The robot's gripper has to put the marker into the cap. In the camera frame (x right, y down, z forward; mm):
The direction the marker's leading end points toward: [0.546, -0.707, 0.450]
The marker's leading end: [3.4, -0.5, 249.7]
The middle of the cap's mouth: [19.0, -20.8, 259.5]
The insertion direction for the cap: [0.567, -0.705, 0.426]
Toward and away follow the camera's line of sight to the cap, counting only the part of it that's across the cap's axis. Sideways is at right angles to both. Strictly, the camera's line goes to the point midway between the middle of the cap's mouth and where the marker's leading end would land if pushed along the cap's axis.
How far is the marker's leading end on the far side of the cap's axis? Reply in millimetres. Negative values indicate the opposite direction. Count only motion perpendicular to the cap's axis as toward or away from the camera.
+2.0
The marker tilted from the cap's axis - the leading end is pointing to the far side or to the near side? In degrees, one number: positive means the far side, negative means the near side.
+1.5
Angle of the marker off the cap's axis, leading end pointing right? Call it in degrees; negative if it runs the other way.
-1.0
